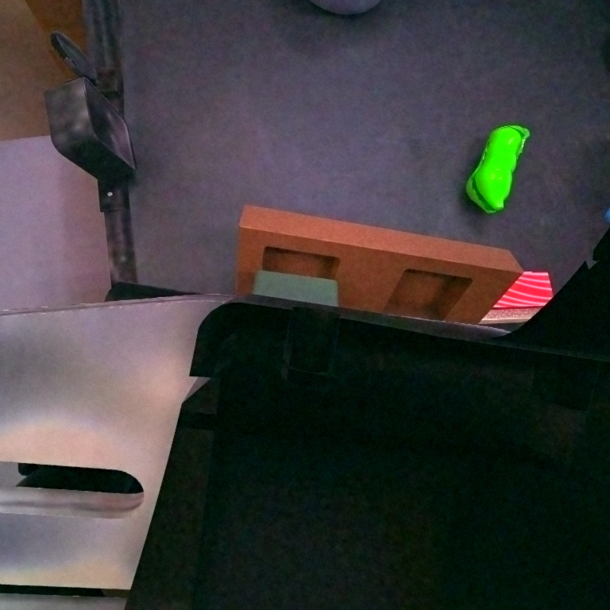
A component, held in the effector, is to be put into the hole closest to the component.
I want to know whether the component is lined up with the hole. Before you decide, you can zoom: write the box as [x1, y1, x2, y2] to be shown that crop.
[200, 210, 360, 370]
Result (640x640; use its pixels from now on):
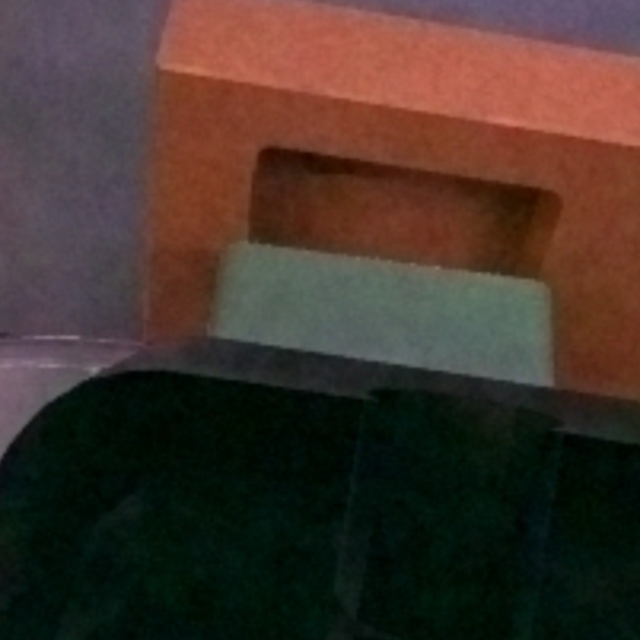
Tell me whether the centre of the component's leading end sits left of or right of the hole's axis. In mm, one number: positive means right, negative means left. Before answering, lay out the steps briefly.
Leading end at (370, 361), hole at (387, 284)
Gap along the axis ≈ 16.6 mm
Pushed straight in, it lands at (374, 271)
Its miss has a component of 13.4 px left
Scale that way ≈ 7.62 px/mm
Offset = 13.4 / 7.62 = 1.8 mm
Final answer: -1.8
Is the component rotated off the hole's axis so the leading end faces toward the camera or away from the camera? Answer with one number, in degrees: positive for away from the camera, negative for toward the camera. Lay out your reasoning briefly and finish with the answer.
If it were straight, the component would be seen about 45° from end-on
It's seen about 51° from end-on
Its rear end leans 51 - 45 = 6° away from the camera, so its leading end points toward the camera
Final answer: -6
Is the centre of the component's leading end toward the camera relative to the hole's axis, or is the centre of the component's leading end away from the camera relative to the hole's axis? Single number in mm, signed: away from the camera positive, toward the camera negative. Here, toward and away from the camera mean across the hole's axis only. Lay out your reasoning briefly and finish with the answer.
Leading end at (370, 361), hole at (387, 284)
Gap along the axis ≈ 16.6 mm
Pushed straight in, it lands at (374, 271)
Its miss has a component of 11.4 px toward the camera
Scale that way ≈ 5.67 px/mm
Offset = 11.4 / 5.67 = 2.0 mm
Final answer: -2.0
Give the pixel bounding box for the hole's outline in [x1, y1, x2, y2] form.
[230, 143, 567, 400]
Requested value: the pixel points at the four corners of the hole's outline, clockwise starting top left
(256, 143), (567, 192), (496, 400), (230, 364)
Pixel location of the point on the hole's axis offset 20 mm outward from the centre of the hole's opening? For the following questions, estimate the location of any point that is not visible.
(383, 394)
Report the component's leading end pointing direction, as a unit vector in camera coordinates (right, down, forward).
[0.04, -0.79, 0.62]
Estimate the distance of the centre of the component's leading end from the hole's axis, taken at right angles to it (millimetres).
2.7 mm
